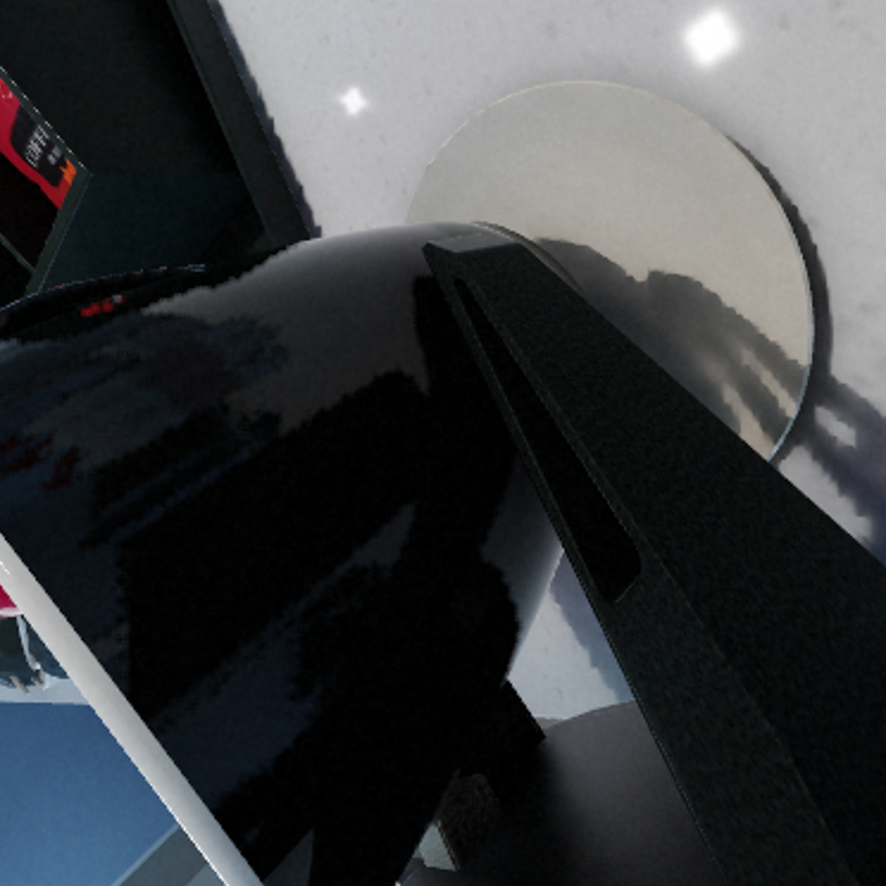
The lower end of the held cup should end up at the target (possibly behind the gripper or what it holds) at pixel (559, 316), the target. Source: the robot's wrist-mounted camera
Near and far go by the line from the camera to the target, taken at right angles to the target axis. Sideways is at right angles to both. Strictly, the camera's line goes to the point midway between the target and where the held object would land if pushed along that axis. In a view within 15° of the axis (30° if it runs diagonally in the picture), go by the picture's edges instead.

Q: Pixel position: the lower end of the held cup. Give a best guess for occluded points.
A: [495, 339]

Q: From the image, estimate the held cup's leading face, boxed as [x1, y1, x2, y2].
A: [402, 220, 611, 443]

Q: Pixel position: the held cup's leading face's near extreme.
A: [588, 298]

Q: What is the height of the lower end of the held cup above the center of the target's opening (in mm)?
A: 13

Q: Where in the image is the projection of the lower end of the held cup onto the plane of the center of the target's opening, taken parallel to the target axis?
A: [522, 327]

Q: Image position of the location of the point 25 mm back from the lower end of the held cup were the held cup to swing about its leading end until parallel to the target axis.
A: [430, 370]

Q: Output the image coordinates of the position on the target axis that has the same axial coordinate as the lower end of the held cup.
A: [533, 329]

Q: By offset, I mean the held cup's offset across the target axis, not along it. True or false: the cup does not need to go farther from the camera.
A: True

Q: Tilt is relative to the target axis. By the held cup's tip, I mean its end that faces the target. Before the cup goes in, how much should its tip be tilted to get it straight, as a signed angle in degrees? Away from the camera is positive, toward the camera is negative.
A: +8°

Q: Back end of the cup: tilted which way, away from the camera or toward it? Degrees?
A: Away from the camera, 8°
